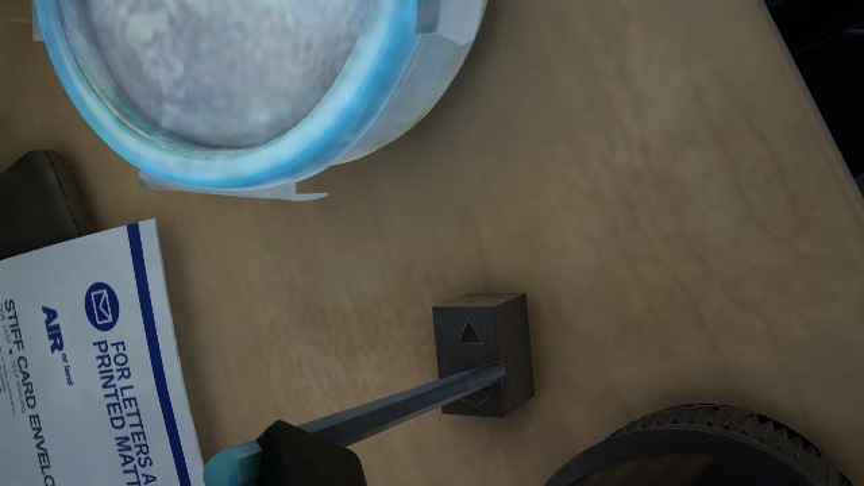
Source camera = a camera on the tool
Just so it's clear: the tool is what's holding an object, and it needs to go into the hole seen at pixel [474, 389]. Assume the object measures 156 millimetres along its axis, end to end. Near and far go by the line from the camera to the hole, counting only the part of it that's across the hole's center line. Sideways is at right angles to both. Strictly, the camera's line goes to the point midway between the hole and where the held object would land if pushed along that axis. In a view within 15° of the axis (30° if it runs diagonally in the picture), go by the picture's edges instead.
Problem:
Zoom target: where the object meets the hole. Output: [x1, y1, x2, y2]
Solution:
[410, 290, 560, 440]
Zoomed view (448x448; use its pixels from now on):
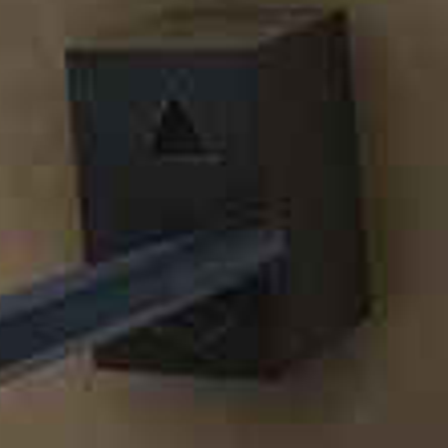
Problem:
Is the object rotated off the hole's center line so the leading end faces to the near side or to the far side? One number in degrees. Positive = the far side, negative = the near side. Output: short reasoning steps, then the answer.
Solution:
If it were straight, the object would be seen about 29° from end-on
It's seen about 18° from end-on
Its rear end leans 29 - 18 = 11° to the near side, so its leading end points to the far side
=> +11
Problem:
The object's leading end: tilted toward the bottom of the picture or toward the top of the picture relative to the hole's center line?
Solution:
down
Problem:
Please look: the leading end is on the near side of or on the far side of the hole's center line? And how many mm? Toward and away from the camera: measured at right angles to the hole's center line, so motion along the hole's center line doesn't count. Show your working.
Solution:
Leading end at [259, 242], hole at [192, 296]
Gap along the axis ≈ 1.0 mm
Pushed straight in, it lands at [263, 240]
Its miss has a component of 89.8 px to the near side
Scale that way ≈ 7.56 px/mm
Offset = 89.8 / 7.56 = 11.9 mm
=> 11.9 mm to the near side
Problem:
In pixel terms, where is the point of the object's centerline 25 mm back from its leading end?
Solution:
[189, 269]
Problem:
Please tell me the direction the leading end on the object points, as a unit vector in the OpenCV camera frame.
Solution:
[0.37, 0.04, 0.93]
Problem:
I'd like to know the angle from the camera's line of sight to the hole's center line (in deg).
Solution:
31
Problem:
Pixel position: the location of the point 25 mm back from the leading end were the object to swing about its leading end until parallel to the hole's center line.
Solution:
[160, 303]
